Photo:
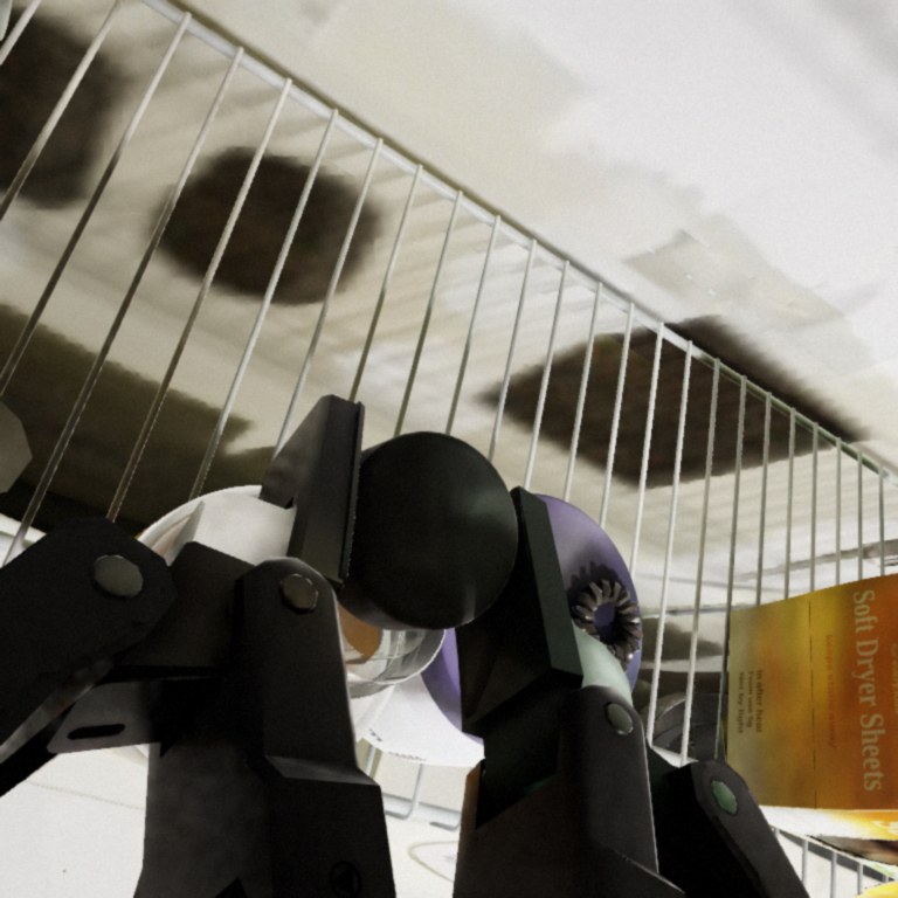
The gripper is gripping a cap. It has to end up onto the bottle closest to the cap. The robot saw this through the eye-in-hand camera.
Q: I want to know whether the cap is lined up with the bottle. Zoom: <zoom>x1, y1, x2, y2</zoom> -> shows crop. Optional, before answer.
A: <zoom>190, 370, 650, 830</zoom>
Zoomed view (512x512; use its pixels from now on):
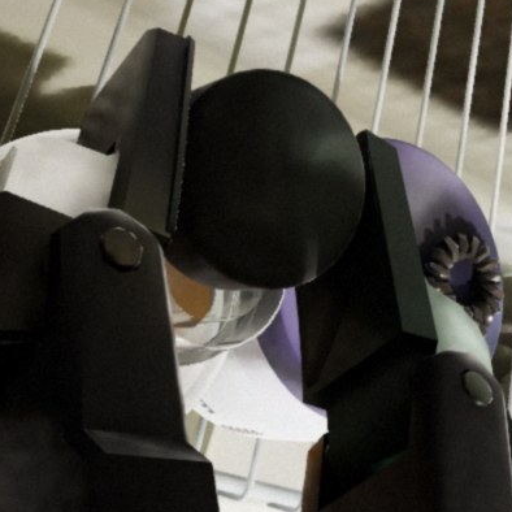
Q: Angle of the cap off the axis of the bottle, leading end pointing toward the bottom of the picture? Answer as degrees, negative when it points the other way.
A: -2.1
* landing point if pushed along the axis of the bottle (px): [203, 193]
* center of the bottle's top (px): [223, 267]
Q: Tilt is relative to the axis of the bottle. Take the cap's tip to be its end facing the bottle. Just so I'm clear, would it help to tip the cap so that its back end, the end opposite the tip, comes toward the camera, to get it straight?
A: No
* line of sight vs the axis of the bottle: 29.2°
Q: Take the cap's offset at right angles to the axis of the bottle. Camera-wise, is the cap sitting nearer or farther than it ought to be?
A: nearer
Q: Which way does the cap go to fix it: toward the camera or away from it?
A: Away from the camera, 0.9 mm.
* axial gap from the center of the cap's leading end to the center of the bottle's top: 9.8 mm
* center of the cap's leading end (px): [234, 184]
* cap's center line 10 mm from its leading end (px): [267, 177]
